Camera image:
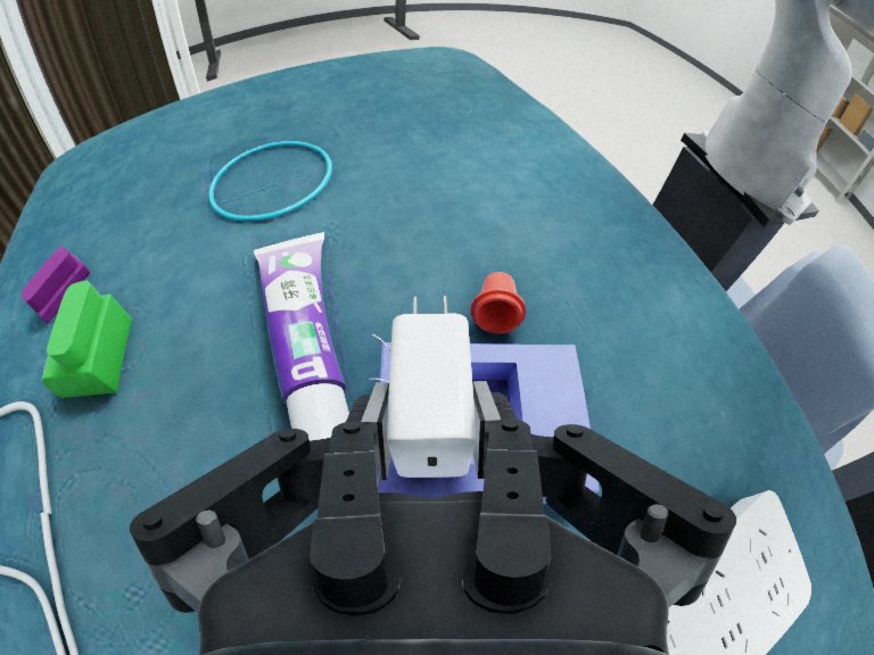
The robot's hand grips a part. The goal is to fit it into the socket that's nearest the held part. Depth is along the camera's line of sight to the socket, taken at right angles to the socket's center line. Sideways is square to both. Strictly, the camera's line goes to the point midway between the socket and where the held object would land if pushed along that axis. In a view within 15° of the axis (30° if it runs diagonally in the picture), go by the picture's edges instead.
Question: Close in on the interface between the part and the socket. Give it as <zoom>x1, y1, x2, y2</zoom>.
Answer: <zoom>260, 250, 550, 540</zoom>
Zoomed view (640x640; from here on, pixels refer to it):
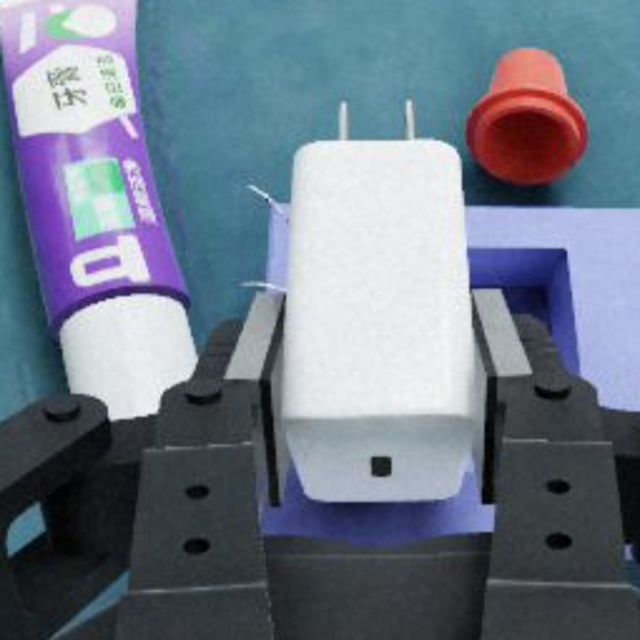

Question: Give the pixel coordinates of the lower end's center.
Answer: (380, 384)

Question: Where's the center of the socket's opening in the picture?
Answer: (509, 354)

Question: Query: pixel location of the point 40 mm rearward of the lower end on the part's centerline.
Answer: (378, 293)

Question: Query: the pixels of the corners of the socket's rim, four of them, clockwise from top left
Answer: (433, 246), (566, 247), (590, 468), (442, 473)

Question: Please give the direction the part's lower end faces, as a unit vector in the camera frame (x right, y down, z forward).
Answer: [0.00, 0.59, 0.81]

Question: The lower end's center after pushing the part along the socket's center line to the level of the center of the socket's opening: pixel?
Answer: (379, 391)

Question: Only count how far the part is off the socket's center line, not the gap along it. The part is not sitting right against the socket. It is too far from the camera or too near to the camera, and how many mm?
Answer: Too near to the camera, by 18 mm.

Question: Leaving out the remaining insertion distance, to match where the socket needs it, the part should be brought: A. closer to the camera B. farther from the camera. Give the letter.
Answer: B

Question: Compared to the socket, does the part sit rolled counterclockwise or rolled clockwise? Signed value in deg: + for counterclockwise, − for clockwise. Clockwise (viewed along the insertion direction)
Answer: 0

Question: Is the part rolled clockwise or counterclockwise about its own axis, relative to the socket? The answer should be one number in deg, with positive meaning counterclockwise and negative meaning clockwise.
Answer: 0

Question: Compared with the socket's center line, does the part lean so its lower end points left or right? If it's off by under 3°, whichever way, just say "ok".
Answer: right

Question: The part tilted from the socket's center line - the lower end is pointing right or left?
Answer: right

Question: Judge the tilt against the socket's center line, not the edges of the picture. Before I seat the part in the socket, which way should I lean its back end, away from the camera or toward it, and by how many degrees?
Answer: Toward the camera, by 3 degrees.

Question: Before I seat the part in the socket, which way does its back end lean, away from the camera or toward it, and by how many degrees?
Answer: Away from the camera, by 3 degrees.

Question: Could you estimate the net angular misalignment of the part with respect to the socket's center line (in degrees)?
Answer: 6°
